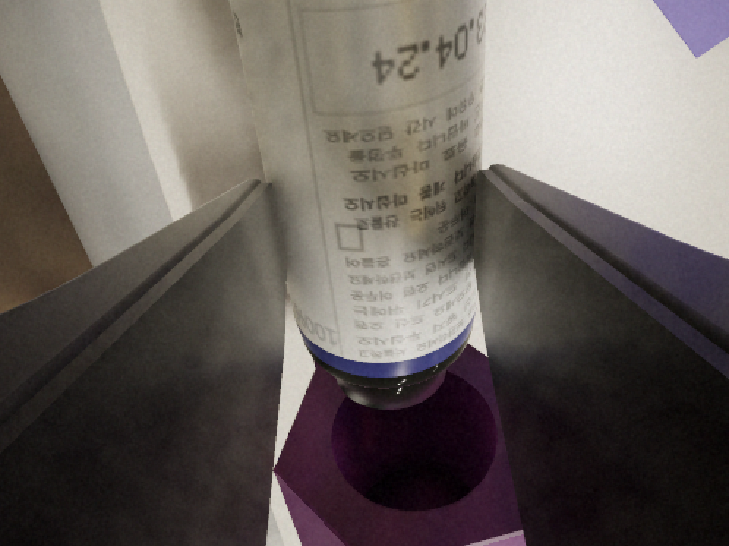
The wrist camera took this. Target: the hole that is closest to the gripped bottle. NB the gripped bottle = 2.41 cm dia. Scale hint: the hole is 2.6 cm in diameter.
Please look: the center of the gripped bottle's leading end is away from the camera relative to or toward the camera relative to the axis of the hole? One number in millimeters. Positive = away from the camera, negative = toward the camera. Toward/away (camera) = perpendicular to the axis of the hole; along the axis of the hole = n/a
+1.6
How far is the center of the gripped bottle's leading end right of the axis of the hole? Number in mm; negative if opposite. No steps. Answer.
-2.5
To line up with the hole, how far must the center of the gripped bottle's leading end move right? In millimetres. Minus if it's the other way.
+2.5
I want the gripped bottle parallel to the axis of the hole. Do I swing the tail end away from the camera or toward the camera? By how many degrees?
6 degrees toward
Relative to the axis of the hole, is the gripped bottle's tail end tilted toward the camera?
No
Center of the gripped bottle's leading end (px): [390, 365]
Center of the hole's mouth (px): [413, 432]
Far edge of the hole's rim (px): [406, 365]
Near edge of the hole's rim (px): [421, 511]
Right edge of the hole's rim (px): [496, 425]
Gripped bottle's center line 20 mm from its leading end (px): [380, 257]
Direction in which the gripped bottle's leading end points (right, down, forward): [0.09, 0.76, 0.65]
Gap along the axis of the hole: 15.9 mm
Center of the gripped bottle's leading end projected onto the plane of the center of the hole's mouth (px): [396, 424]
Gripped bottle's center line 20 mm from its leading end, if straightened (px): [379, 268]
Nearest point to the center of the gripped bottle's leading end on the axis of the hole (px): [408, 373]
